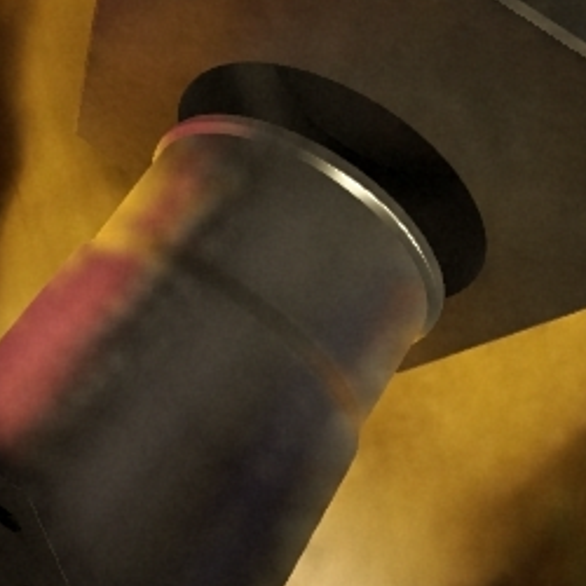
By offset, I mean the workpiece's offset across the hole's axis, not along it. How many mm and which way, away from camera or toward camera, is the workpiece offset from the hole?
2.5 mm away from the camera.

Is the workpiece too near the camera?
No

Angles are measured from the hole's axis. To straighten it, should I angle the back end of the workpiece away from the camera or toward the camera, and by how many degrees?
Away from the camera, 2 degrees

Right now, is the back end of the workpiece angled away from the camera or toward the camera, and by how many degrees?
Toward the camera, 2 degrees

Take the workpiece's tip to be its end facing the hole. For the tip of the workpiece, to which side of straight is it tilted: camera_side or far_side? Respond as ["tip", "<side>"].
["tip", "far_side"]
